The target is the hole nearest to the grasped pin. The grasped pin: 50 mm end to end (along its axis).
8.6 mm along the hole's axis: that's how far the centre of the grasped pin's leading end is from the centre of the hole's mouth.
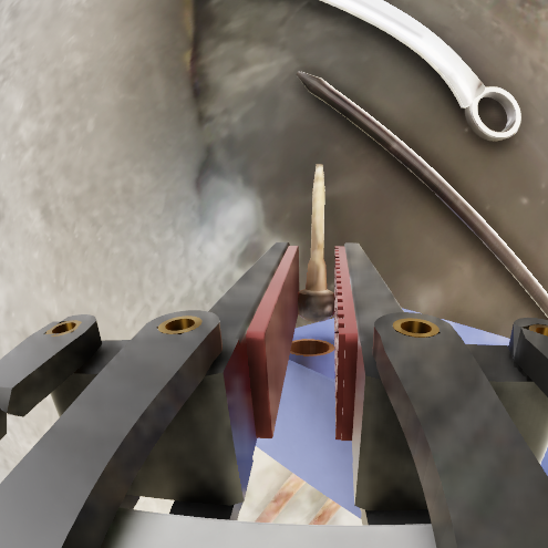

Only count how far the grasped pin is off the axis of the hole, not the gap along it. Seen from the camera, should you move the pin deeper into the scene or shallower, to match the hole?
Shallower
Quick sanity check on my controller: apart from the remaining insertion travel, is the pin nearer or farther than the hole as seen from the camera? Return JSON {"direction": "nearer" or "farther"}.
{"direction": "farther"}
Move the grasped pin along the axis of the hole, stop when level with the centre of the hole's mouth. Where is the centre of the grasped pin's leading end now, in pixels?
[315, 344]
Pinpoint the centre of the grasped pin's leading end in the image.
[315, 319]
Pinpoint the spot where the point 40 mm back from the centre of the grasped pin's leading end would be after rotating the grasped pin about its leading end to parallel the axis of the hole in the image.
[317, 194]
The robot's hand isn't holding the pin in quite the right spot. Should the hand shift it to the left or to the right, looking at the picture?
It should shift it to the left.
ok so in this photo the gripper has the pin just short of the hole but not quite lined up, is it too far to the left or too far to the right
too far to the right
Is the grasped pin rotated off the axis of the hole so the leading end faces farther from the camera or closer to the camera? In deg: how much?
closer, 0.5 degrees
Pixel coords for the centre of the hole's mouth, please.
[308, 347]
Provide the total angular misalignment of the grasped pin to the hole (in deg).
0.7 degrees
